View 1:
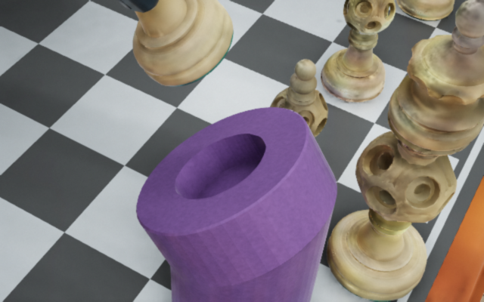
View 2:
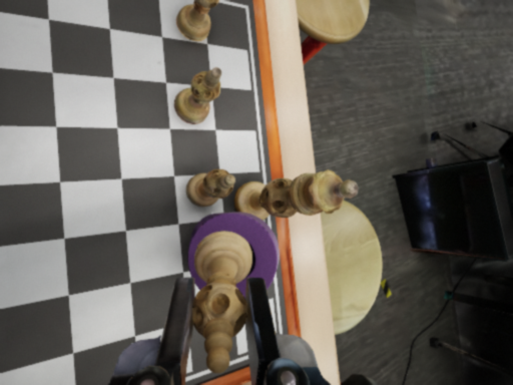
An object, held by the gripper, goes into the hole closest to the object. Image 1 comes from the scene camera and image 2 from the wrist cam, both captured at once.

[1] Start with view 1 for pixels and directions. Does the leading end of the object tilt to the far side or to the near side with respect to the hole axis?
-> Far side
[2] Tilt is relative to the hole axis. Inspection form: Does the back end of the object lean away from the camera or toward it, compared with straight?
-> The back end leans 21° toward the camera.
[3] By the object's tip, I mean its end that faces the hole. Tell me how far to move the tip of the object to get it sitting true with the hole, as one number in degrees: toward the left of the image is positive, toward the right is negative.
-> 10°
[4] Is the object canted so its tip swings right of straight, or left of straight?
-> Right
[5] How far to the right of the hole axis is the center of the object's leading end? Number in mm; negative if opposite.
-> +10.9
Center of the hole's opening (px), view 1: (219, 165)
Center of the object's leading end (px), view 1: (191, 46)
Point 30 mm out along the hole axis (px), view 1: (171, 87)
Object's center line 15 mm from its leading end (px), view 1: (162, 14)
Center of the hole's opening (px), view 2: (231, 259)
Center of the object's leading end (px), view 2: (223, 254)
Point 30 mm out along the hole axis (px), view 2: (219, 270)
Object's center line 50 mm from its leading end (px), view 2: (218, 324)
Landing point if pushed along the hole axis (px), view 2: (238, 243)
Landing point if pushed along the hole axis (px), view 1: (248, 144)
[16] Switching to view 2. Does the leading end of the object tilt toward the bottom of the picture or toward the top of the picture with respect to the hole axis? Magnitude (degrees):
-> Up, 20 degrees
